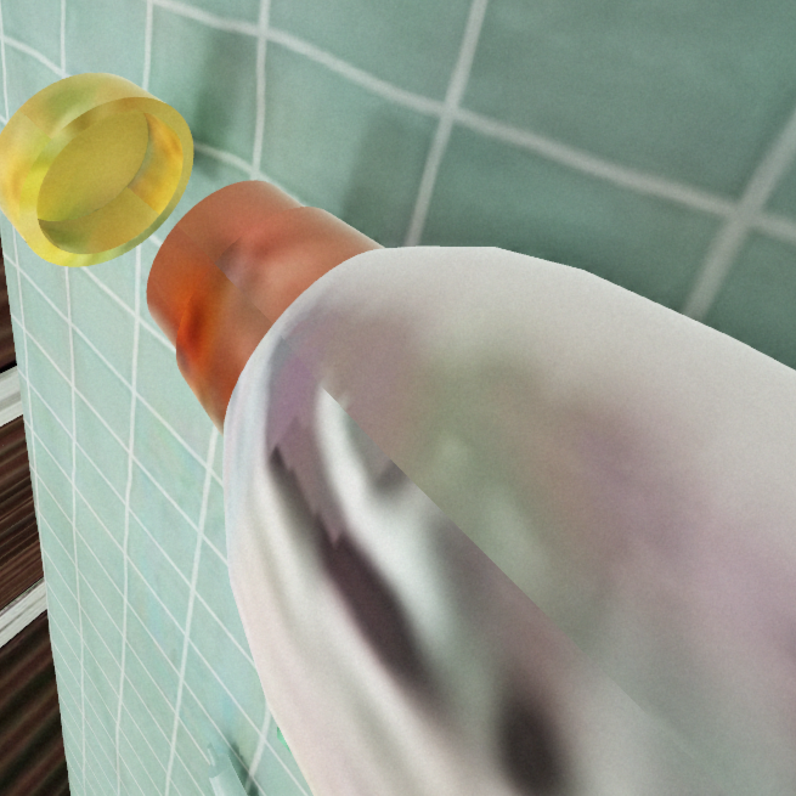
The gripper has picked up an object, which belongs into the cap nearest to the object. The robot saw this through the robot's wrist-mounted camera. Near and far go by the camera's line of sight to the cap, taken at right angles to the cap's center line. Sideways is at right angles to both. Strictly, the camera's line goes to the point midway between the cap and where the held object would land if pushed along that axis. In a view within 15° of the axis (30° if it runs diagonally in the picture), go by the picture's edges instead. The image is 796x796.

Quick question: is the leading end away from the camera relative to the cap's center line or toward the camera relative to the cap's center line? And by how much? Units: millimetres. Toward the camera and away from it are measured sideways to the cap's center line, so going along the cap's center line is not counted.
Away, 1.8 mm

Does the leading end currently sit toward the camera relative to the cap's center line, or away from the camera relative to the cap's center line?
Away

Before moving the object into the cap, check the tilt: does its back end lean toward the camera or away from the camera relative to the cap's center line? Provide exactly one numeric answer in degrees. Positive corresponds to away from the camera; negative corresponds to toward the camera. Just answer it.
-8.7

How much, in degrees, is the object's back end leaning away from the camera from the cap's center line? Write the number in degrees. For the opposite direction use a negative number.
-8.7

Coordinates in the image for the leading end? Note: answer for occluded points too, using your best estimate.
(226, 259)

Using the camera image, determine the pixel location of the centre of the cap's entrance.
(117, 185)

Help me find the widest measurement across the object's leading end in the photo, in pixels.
183 px

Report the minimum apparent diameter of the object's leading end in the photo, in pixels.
113 px

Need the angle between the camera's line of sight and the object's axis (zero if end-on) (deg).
50.3 deg

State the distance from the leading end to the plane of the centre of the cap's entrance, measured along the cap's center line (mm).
33.1 mm

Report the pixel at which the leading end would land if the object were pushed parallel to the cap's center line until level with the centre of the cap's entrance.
(129, 180)

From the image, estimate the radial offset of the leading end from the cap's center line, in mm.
3.1 mm
